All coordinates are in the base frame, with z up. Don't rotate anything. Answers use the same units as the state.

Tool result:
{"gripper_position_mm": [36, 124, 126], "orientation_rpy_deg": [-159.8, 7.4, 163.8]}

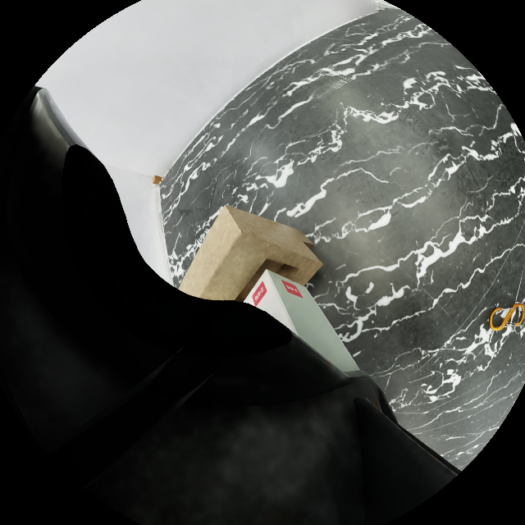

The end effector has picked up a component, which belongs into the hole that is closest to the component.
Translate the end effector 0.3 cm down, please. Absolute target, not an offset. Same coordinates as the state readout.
[36, 124, 123]
